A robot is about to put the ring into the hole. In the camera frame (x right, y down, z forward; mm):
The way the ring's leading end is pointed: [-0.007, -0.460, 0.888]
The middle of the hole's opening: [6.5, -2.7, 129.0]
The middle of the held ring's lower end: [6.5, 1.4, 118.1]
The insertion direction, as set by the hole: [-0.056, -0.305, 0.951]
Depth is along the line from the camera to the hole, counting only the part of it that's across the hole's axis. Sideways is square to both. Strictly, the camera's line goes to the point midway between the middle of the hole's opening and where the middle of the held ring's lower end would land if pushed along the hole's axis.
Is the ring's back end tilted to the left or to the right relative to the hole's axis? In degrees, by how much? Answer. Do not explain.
left, 5.8°
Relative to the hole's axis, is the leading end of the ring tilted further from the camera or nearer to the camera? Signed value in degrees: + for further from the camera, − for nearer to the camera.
-8.1
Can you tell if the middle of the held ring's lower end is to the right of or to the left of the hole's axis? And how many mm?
left, 0.7 mm
